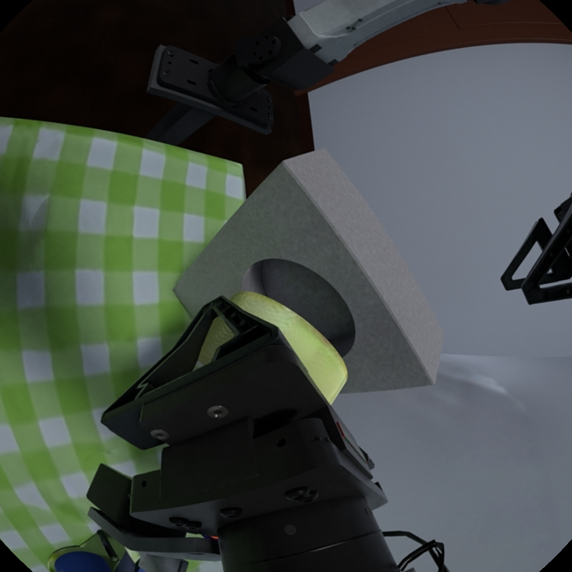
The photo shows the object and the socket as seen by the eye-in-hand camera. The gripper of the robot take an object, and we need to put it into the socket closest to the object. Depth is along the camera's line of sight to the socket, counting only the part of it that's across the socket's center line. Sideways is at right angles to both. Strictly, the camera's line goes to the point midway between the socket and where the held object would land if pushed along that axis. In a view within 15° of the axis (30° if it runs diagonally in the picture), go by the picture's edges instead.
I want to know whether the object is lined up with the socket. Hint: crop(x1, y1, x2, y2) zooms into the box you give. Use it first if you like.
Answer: crop(160, 200, 450, 490)
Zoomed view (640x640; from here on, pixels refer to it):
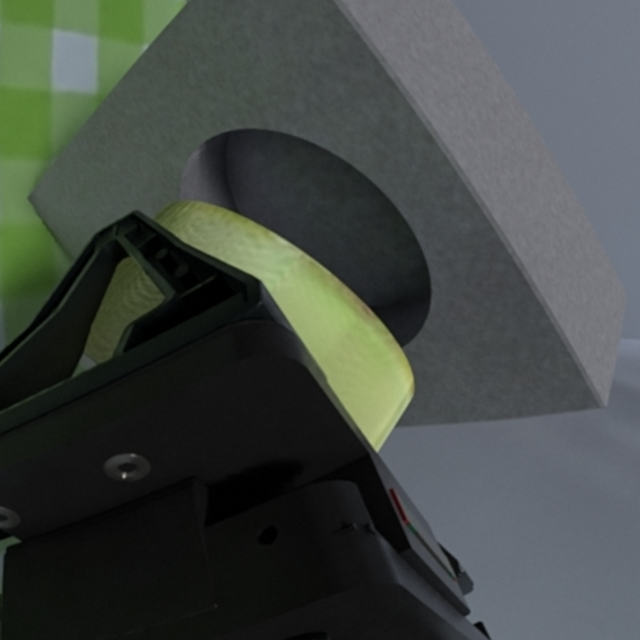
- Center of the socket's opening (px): (294, 257)
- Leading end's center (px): (277, 315)
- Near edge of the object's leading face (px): (322, 265)
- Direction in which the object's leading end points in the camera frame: [0.58, -0.66, 0.48]
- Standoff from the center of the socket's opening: 22 mm
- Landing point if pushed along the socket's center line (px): (317, 264)

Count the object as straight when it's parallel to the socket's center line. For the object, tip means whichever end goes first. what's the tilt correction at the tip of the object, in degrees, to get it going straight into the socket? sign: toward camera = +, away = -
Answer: -12.8°

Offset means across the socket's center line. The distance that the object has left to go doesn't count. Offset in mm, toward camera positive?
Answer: 4 mm
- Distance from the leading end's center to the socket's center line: 8 mm
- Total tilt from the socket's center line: 12.8°
